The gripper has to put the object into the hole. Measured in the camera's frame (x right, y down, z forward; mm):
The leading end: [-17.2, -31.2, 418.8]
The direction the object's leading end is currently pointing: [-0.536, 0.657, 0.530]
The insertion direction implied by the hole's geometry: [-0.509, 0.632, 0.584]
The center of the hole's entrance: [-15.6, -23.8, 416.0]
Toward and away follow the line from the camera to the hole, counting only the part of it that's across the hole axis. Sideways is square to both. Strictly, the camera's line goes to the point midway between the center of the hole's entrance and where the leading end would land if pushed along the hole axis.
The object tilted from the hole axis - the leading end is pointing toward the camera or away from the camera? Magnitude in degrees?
toward, 3.7°
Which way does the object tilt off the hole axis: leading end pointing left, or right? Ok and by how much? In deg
left, 0.6°
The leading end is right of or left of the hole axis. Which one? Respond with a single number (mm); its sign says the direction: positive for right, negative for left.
-5.4
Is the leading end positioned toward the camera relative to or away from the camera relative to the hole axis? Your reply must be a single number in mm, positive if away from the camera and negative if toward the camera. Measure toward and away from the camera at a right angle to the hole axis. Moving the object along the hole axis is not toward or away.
5.5
